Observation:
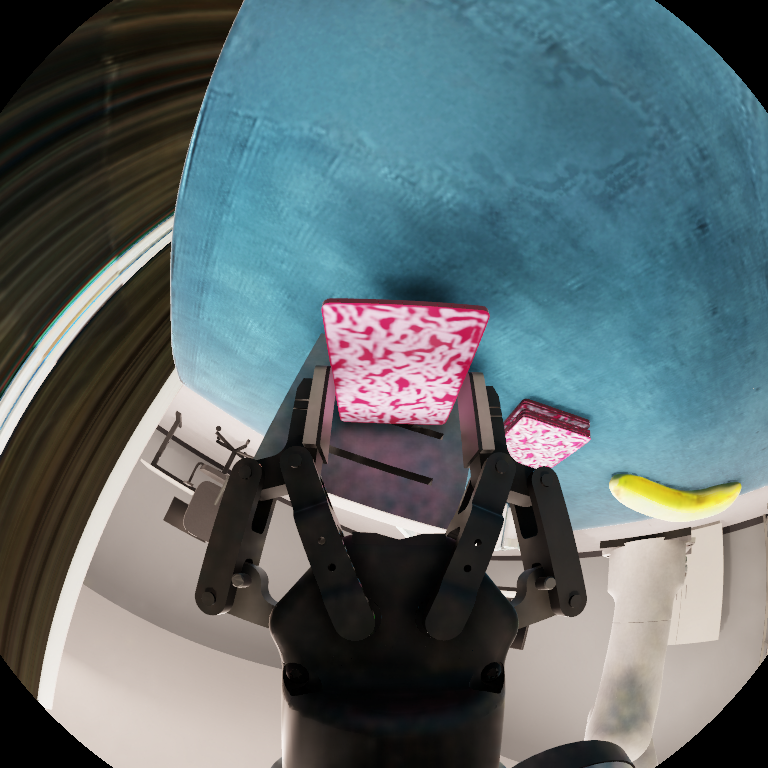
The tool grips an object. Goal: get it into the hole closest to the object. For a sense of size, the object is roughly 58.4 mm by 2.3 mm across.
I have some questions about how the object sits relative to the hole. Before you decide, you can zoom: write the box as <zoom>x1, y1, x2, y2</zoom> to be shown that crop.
<zoom>280, 250, 540, 510</zoom>
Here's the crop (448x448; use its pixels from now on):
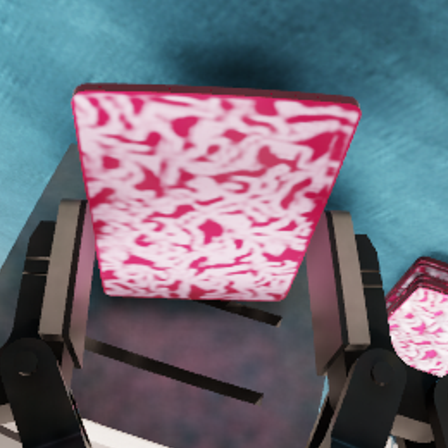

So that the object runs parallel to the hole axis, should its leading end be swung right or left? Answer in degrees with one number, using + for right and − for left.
-4.1

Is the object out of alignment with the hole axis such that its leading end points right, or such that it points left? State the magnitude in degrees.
4.1° right

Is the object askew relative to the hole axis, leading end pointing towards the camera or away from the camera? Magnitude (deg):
2.1° away

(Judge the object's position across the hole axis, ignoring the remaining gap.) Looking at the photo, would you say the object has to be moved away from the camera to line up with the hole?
Yes

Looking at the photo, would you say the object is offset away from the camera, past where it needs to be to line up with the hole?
No

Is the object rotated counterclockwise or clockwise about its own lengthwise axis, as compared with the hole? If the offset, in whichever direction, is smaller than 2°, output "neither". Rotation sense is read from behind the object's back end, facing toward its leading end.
Counterclockwise

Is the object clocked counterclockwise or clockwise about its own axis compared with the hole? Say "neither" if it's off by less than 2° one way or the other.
Counterclockwise

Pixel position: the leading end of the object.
(195, 296)

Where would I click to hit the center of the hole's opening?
(195, 295)

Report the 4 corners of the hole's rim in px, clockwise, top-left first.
(112, 262), (282, 316), (279, 327), (107, 272)

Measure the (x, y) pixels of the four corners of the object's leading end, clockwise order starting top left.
(107, 289), (281, 295), (282, 301), (106, 295)

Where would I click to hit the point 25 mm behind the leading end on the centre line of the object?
(200, 257)

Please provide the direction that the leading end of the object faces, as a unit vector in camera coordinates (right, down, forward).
[-0.03, 0.54, 0.84]

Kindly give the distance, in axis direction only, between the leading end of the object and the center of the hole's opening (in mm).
4.6

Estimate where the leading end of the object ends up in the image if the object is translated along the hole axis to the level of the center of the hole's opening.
(193, 302)
